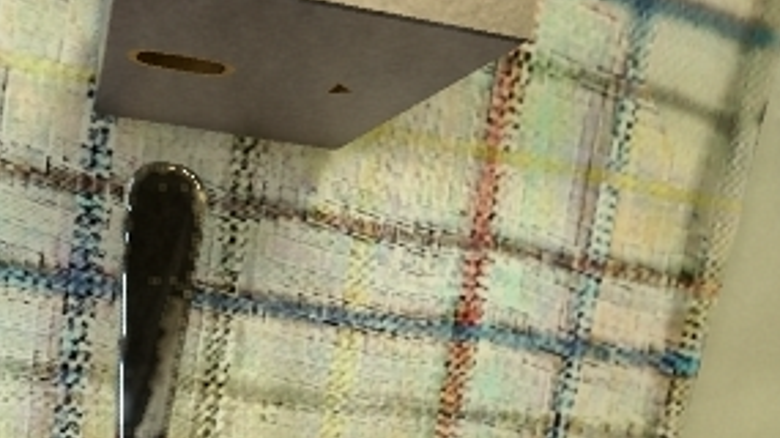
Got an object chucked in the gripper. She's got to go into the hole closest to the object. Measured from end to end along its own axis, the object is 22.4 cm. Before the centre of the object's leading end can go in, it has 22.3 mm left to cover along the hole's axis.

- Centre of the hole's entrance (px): [181, 63]
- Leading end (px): [169, 163]
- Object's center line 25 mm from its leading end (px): [158, 275]
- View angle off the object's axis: 73°
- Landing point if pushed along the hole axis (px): [180, 57]
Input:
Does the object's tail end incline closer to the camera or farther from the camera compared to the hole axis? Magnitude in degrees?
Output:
1° closer
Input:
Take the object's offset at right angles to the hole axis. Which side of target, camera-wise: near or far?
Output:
Near.
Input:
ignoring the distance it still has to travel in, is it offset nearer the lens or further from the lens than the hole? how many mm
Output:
nearer the lens, 3 mm
